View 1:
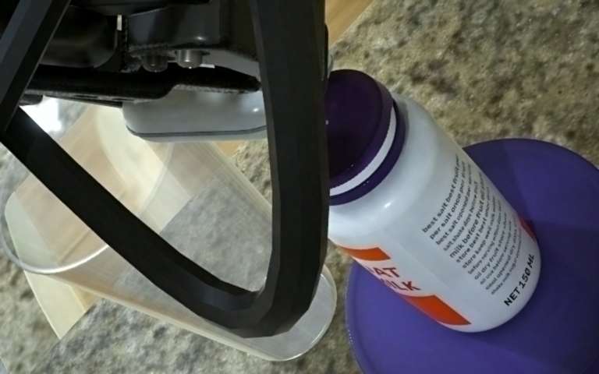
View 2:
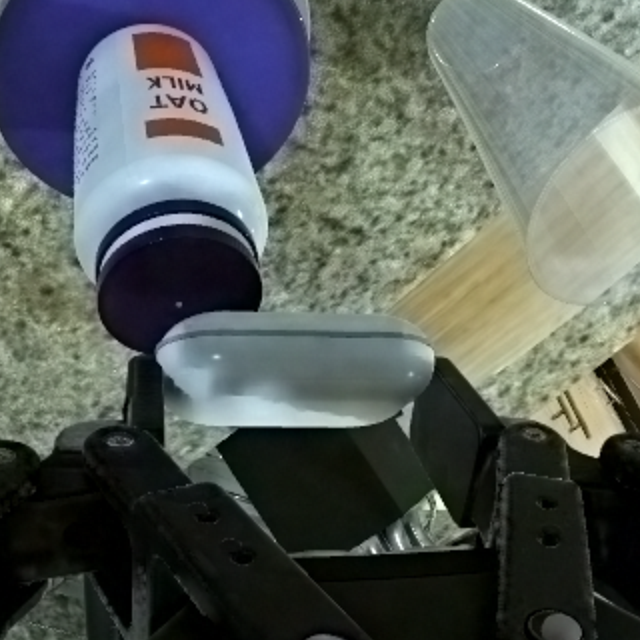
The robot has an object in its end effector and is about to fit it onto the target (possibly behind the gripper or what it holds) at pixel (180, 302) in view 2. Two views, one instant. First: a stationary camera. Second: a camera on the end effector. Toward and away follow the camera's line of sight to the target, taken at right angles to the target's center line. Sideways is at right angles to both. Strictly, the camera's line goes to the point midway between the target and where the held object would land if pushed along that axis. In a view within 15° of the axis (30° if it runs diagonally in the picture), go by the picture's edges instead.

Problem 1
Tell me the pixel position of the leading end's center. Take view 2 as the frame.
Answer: [290, 333]
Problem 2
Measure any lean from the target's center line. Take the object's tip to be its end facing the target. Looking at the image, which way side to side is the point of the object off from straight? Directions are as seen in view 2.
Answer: Right
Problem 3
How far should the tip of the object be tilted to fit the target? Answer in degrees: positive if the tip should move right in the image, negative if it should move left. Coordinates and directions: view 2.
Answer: -12°
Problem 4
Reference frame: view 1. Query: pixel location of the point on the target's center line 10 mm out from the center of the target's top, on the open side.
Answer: [305, 107]
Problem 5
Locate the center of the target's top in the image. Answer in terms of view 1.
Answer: [324, 124]
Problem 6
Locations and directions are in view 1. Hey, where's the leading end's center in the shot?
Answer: [236, 111]
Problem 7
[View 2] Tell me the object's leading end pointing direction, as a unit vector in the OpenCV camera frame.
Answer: [0.04, -0.93, 0.37]
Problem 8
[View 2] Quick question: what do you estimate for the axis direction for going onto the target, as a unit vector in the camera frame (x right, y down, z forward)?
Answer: [-0.06, -0.67, 0.74]
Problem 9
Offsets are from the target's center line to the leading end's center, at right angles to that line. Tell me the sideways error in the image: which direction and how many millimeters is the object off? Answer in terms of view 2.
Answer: Right, 22.8 mm
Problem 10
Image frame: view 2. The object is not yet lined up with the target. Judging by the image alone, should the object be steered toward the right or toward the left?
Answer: Toward the left
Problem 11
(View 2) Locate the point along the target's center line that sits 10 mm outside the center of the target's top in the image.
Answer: [185, 333]
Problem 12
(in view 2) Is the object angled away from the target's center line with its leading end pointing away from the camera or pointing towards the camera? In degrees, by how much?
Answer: towards, 25°
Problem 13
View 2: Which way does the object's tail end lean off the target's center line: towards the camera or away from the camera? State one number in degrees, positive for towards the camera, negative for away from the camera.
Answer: -25
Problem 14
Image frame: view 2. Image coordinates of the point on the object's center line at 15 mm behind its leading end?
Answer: [292, 399]
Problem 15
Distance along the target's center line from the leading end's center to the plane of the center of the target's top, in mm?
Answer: 12.5 mm
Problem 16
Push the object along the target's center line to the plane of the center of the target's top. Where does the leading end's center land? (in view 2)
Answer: [279, 295]
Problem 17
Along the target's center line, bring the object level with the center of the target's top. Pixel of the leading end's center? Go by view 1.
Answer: [260, 132]
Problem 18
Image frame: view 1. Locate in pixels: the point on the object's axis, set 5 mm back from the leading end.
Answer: [230, 97]
